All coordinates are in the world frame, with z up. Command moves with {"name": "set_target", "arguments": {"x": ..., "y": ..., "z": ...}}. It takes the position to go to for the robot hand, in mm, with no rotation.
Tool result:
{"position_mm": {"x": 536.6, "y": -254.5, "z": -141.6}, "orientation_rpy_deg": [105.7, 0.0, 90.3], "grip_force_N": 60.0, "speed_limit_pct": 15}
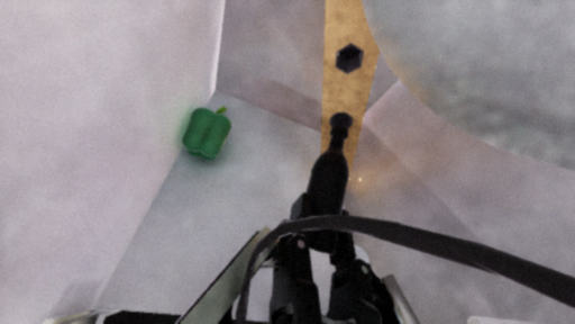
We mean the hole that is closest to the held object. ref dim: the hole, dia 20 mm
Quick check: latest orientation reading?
[105.7, 0.0, 90.3]
